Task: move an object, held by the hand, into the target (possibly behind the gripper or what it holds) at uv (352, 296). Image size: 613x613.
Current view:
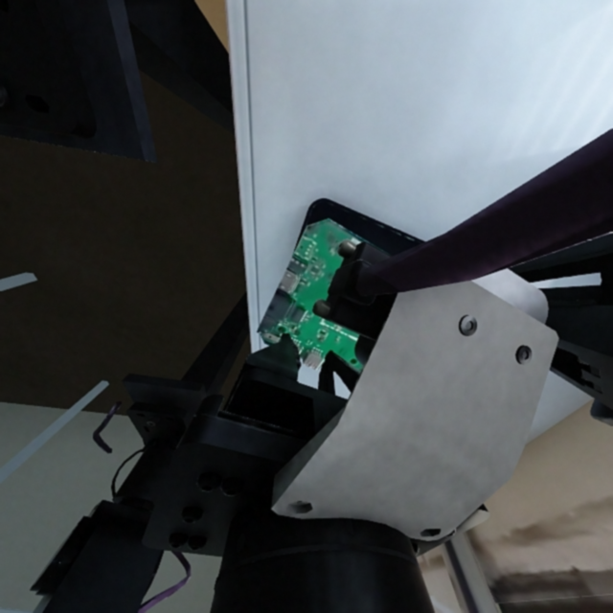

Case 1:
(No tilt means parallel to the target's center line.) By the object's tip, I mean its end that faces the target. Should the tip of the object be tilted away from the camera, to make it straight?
No
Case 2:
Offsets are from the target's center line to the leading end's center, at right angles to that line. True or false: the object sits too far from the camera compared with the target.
True
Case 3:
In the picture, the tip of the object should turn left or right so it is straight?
right
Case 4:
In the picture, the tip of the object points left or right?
left
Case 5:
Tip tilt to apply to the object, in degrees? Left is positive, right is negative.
-7°
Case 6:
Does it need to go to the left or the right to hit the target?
right
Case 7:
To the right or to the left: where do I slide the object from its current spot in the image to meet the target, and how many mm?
To the right, 11.2 mm
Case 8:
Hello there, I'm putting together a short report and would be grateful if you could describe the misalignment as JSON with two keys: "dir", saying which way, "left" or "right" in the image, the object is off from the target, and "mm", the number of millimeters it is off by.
{"dir": "left", "mm": 11.2}
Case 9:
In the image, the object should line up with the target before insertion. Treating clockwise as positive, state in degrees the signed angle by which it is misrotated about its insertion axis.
+7°
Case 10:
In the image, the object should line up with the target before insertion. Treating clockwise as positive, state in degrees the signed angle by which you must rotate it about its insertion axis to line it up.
-7°
